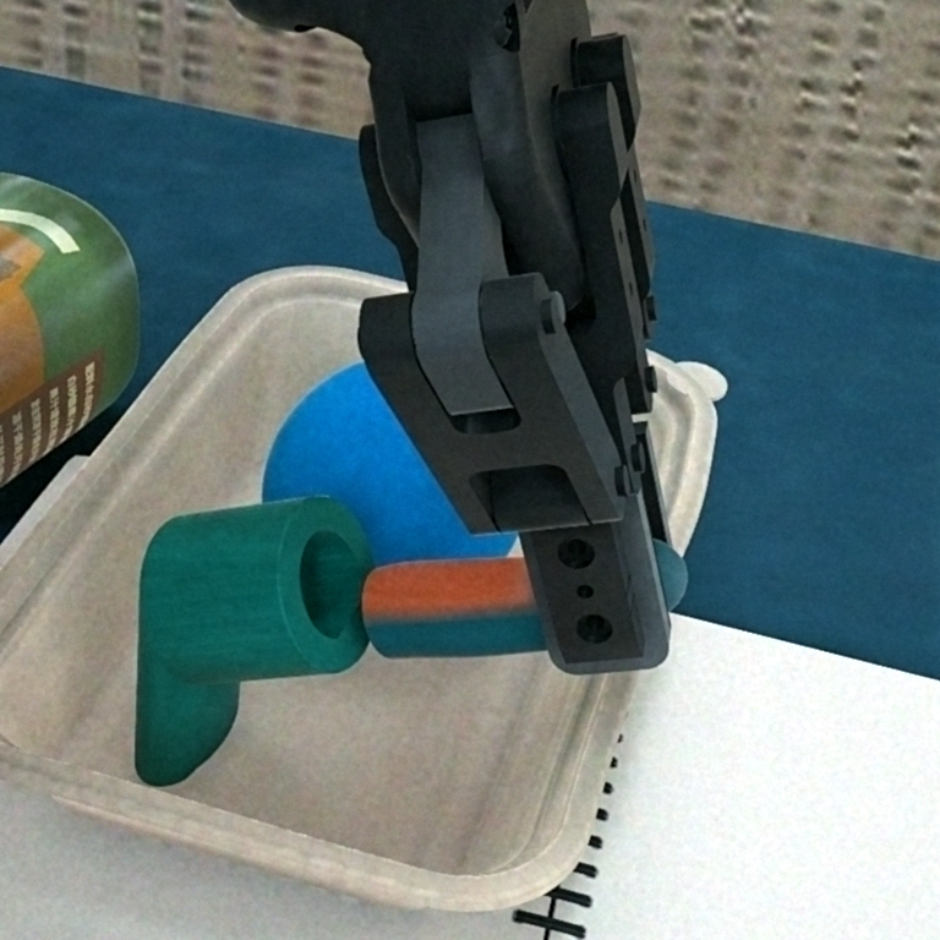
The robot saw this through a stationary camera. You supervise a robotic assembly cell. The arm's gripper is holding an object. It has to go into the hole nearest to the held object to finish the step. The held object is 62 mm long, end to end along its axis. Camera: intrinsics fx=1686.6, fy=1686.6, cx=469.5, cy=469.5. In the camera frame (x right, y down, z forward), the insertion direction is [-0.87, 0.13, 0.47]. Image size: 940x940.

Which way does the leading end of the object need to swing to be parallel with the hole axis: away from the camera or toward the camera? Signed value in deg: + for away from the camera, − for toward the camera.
+1

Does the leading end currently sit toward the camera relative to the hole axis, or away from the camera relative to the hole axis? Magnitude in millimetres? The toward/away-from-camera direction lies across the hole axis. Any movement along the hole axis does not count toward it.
13.6 mm away

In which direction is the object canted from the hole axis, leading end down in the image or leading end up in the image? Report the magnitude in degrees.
1 degree up
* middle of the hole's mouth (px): (331, 583)
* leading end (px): (386, 611)
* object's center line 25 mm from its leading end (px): (499, 601)
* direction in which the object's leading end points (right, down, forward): [-0.89, 0.12, 0.45]

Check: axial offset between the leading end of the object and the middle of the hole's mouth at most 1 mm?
no
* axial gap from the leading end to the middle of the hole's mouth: 3.3 mm
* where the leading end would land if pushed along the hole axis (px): (372, 613)
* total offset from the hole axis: 15.1 mm
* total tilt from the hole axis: 2 degrees
